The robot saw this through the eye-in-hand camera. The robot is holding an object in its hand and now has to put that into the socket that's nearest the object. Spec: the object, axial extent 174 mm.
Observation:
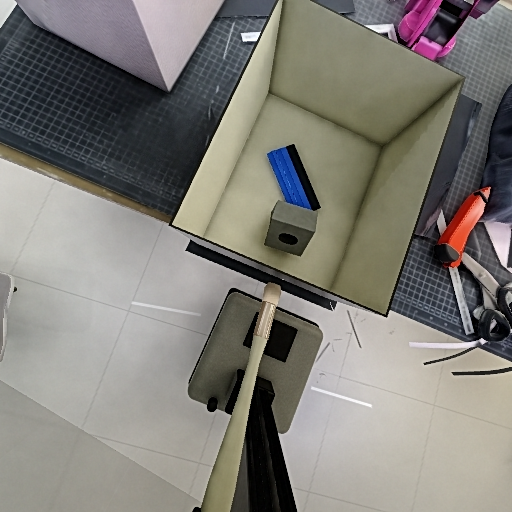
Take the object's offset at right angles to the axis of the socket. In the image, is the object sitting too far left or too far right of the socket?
Left

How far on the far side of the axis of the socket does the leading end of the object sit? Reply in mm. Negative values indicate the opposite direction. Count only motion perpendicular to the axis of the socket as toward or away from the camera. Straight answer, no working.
-1.7

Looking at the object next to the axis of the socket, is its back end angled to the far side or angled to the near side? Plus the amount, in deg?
2° to the near side

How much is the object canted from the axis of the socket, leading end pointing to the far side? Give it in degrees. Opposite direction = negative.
2
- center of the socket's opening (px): (287, 239)
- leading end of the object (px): (274, 284)
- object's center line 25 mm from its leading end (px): (267, 309)
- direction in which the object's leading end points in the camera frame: [0.28, -0.74, 0.61]
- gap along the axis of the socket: 62.2 mm
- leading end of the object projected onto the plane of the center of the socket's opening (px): (286, 237)
